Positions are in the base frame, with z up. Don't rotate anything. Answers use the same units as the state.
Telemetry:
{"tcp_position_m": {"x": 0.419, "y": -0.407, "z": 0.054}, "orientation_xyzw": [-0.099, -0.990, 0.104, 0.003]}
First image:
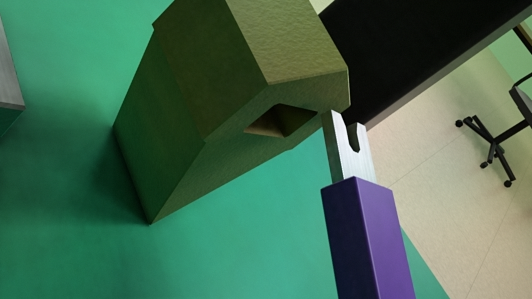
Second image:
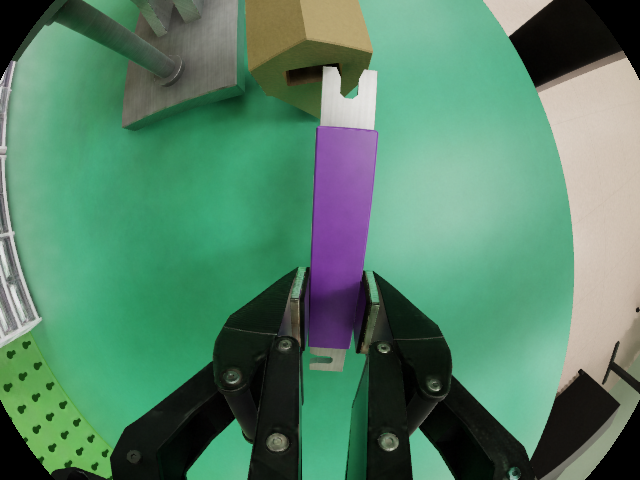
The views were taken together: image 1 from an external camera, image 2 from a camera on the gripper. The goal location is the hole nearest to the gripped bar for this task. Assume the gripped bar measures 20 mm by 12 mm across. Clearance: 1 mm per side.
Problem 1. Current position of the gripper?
{"x": 0.419, "y": -0.407, "z": 0.054}
